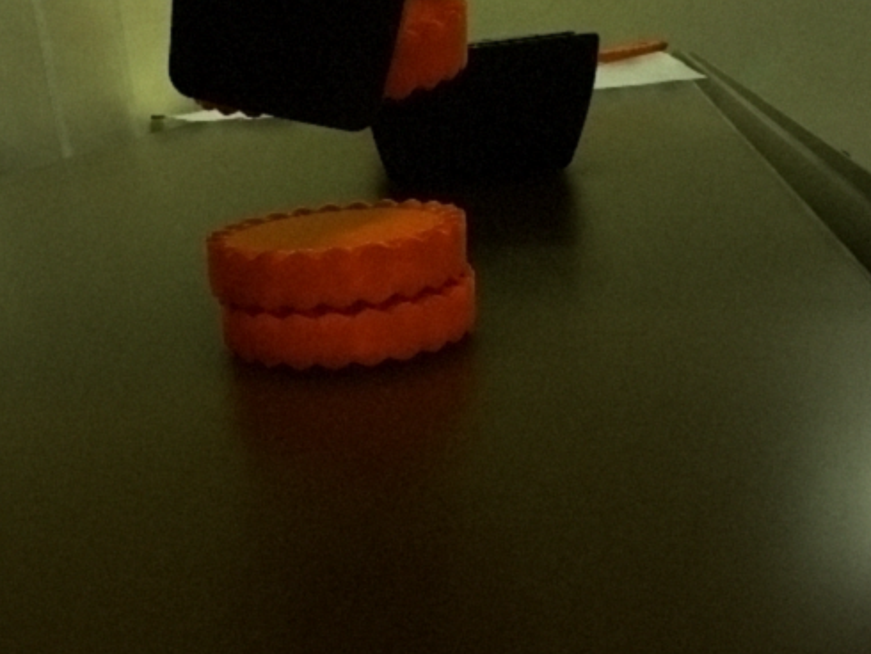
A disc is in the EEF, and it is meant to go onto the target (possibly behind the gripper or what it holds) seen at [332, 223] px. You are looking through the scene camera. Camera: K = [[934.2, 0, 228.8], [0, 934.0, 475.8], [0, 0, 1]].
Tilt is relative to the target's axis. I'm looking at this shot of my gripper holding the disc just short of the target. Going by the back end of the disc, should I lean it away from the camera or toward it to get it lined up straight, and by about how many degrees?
Away from the camera, 10°

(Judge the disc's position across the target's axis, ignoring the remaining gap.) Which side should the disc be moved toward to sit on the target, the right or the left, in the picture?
left

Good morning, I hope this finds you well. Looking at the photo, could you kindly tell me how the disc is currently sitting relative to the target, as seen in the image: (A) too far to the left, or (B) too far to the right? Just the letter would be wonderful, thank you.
B

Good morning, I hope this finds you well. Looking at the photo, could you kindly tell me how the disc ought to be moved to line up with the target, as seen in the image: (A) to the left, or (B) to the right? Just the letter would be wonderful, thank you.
A
